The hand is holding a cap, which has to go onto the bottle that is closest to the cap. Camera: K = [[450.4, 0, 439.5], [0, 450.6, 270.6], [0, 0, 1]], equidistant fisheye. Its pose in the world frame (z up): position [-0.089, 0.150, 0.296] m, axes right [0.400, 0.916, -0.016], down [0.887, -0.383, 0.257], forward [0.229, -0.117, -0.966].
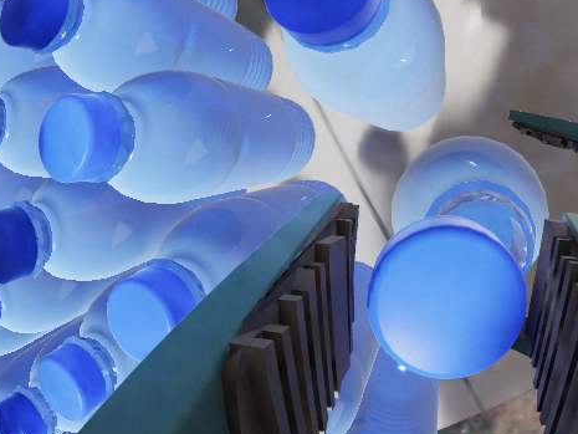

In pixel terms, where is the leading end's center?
(444, 288)
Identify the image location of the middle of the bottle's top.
(483, 251)
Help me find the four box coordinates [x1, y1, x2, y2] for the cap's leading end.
[371, 215, 515, 355]
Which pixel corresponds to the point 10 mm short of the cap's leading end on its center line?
(447, 302)
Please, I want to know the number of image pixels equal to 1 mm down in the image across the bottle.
4.2
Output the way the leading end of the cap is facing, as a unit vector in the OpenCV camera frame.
[-0.05, -0.21, 0.98]
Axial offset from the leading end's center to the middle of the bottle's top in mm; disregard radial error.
Unclear from nearly end-on: roughly 11 to 23 mm. A look from the side would settle it.
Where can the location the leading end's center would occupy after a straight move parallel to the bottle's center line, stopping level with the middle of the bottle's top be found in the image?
(444, 267)
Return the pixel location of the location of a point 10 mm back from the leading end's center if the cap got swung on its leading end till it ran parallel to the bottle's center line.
(443, 304)
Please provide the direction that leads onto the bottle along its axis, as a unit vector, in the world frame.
[0.00, 0.00, -1.00]
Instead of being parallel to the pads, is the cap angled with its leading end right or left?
left
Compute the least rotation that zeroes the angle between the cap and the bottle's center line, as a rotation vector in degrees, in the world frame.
[5, 1, 0]
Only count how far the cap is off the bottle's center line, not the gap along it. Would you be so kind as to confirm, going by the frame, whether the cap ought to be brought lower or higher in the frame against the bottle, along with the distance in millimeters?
Higher, 4 mm
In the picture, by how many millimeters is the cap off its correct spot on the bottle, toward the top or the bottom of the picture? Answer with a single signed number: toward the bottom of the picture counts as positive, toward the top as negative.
+4 mm
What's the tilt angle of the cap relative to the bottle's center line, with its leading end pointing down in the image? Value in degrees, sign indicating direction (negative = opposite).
2.7
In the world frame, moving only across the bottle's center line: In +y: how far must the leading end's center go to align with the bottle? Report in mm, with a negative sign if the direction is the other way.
10
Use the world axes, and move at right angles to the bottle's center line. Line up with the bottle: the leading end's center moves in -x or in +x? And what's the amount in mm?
0 mm
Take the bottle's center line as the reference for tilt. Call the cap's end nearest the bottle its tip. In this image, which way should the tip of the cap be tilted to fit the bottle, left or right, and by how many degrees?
Right, 3.8 degrees
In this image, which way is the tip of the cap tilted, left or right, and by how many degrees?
Left, 3.8 degrees
